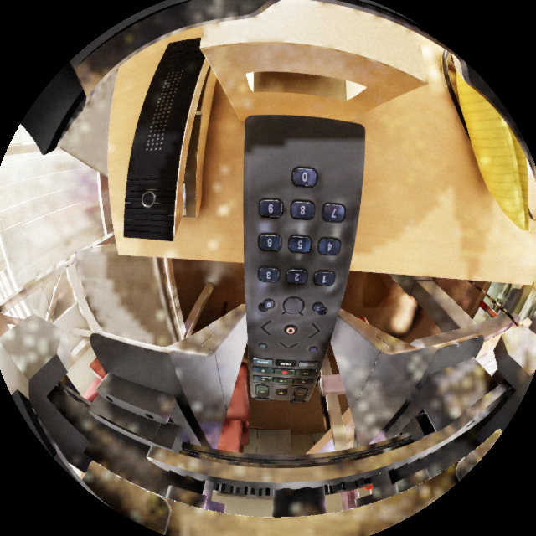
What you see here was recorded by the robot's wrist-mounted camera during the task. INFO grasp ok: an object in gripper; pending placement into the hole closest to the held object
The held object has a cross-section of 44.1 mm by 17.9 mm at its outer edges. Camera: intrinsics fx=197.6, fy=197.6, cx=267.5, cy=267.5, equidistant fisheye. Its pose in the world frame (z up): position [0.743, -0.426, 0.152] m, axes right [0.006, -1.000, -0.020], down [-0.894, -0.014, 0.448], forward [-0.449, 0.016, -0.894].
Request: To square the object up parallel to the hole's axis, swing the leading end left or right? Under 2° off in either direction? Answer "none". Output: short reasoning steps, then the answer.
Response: Leading end at (305, 121)
50 mm back along its center line: (298, 241)
If it were straight, that would be at (300, 240)
The difference has a component of 1.9 px left
At about 2.35 px/mm, that's 1.9 / 2.35 = 0.8 mm
Its tail end leans asin(0.8 / 50) = 1° that way, so its leading end points right
So: none

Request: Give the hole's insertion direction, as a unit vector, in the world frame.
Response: [1.00, 0.00, 0.00]

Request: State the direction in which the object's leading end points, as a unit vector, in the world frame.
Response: [1.00, -0.02, -0.02]

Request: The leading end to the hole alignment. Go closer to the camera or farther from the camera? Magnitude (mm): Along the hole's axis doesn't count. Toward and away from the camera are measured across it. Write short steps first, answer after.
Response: Leading end at (305, 121), hole at (305, 84)
Gap along the axis ≈ 20.1 mm
Pushed straight in, it lands at (304, 79)
Its miss has a component of 5.5 px closer to the camera
Scale that way ≈ 0.97 px/mm
Offset = 5.5 / 0.97 = 5.7 mm
So: 5.7 mm farther

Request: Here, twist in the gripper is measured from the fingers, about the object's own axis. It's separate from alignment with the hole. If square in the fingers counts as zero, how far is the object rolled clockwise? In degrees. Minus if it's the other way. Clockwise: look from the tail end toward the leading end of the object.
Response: -4

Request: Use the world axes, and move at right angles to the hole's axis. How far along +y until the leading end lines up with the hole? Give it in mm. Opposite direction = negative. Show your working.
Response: Move right ≈ 0.3 mm, along [0.00, -0.99, 0.16]
Move farther from the camera ≈ 5.7 mm, along [0.00, -0.16, -0.99]
y: 0.3 × -0.99 + 5.7 × -0.16 = -1.2 mm
So: -1.2

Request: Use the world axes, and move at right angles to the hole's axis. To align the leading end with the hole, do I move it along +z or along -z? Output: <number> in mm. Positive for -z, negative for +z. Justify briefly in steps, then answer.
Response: Move right ≈ 0.3 mm, along [0.00, -0.99, 0.16]
Move farther from the camera ≈ 5.7 mm, along [0.00, -0.16, -0.99]
z: 0.3 × 0.16 + 5.7 × -0.99 = -5.6 mm
So: 5.6

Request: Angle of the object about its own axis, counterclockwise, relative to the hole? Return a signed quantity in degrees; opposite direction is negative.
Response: 6

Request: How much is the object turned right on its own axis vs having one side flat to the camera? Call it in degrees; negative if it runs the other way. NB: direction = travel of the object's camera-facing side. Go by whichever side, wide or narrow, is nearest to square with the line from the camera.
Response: 4
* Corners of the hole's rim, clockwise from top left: (245, 71), (368, 86), (348, 101), (250, 92)
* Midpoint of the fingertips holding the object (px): (286, 314)
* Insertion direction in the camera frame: [0.01, -0.89, -0.45]
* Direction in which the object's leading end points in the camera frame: [0.03, -0.90, -0.43]
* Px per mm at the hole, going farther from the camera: 0.9
